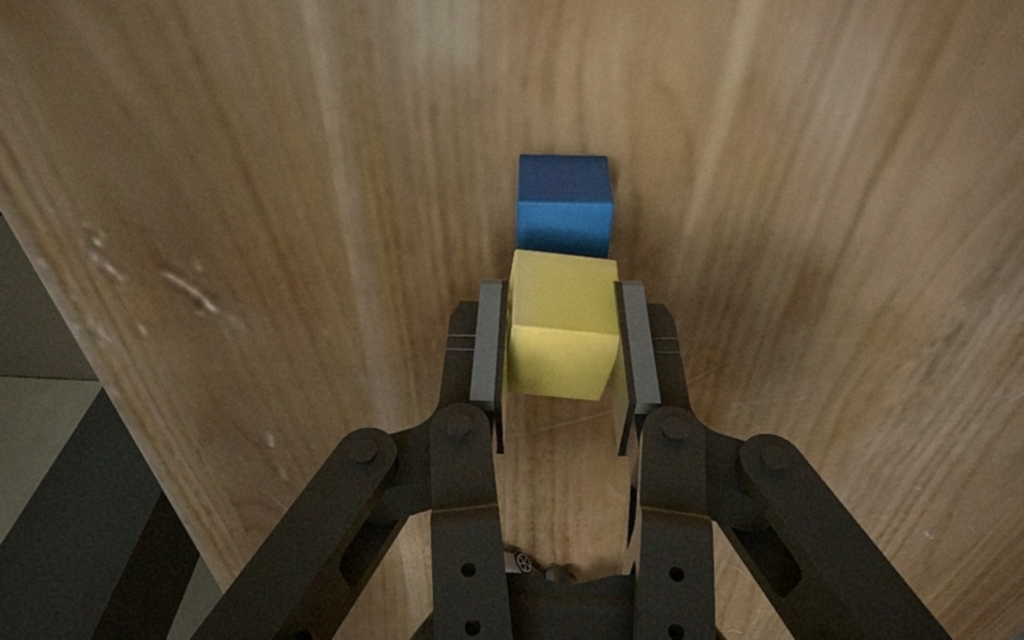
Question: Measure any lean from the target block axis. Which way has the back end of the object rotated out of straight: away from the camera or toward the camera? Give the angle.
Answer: Away from the camera, 6°
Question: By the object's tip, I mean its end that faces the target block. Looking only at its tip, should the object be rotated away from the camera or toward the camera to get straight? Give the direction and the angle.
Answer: Away from the camera, 6°
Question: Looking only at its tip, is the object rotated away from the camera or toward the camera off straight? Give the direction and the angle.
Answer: Toward the camera, 6°
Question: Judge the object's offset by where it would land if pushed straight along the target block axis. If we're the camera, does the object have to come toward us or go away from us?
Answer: toward us
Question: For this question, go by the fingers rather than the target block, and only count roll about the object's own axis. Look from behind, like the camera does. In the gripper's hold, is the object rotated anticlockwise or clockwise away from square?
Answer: It's rotated clockwise by 8 degrees.
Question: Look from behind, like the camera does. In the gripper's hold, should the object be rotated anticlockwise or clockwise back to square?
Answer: It should be rotated anticlockwise by 8 degrees.
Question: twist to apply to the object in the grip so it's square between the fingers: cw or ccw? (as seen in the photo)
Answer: ccw
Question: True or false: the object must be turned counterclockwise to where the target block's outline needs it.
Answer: True
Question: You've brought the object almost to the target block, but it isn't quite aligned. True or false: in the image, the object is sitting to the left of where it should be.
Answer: True
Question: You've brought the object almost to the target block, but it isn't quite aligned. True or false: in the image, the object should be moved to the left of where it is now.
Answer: False
